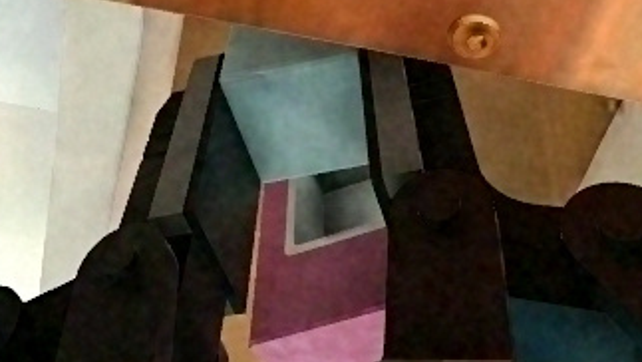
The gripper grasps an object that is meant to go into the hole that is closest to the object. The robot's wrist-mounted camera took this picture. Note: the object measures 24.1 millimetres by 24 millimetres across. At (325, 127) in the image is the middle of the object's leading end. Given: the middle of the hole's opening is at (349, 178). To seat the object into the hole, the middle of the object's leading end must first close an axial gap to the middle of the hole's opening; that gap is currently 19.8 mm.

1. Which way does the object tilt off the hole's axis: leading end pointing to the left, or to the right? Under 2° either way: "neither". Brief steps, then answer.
Leading end at (325, 127)
20 mm back along its center line: (296, 43)
If it were straight, that would be at (279, 49)
The difference has a component of 17.5 px to the right
At about 5.57 px/mm, that's 17.5 / 5.57 = 3.1 mm
Its rear end leans asin(3.1 / 20) = 9° that way, so its leading end points to the left
=> left
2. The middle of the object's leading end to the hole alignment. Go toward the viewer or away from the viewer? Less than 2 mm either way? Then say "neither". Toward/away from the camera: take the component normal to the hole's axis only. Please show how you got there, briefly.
Leading end at (325, 127), hole at (349, 178)
Gap along the axis ≈ 19.8 mm
Pushed straight in, it lands at (366, 196)
Its miss has a component of 25.1 px toward the viewer
Scale that way ≈ 3.52 px/mm
Offset = 25.1 / 3.52 = 7.1 mm
=> away
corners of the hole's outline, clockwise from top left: (297, 152), (398, 117), (412, 210), (293, 246)
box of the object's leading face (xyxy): [260, 75, 392, 187]
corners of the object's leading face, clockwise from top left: (271, 98), (382, 75), (392, 162), (260, 187)
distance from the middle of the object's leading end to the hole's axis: 7.2 mm
